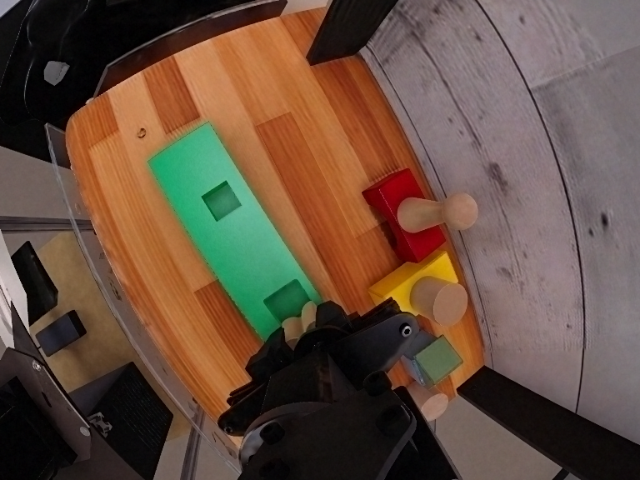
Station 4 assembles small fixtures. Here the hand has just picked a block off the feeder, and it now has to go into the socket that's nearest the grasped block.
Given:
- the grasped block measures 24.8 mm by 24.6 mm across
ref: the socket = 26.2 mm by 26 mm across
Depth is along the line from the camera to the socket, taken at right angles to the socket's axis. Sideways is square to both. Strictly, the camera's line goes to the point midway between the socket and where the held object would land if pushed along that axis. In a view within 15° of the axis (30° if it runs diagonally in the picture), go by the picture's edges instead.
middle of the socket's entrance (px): (290, 305)
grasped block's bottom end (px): (308, 324)
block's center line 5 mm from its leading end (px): (309, 328)
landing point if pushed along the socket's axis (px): (306, 321)
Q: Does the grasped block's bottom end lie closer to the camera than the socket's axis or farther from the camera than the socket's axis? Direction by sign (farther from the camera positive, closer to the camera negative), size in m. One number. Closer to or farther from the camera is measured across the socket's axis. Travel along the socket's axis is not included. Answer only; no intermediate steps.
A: 0.0149
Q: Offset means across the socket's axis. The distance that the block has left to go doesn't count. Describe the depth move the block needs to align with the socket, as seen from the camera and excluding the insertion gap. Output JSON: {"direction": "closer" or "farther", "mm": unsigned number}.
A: {"direction": "closer", "mm": 14.9}
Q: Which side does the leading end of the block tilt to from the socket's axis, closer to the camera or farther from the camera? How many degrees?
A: 6.8 degrees closer
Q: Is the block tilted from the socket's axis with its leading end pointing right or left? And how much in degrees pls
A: 9.7 degrees right
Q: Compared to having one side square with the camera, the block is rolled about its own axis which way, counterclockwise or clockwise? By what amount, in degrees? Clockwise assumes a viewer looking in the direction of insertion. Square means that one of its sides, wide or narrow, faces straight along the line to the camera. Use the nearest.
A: 29.8 degrees counterclockwise
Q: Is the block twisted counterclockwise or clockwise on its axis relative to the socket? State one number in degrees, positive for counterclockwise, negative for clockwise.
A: 8.1
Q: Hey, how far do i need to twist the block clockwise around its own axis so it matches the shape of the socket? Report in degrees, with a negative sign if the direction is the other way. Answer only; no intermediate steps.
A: 8.1
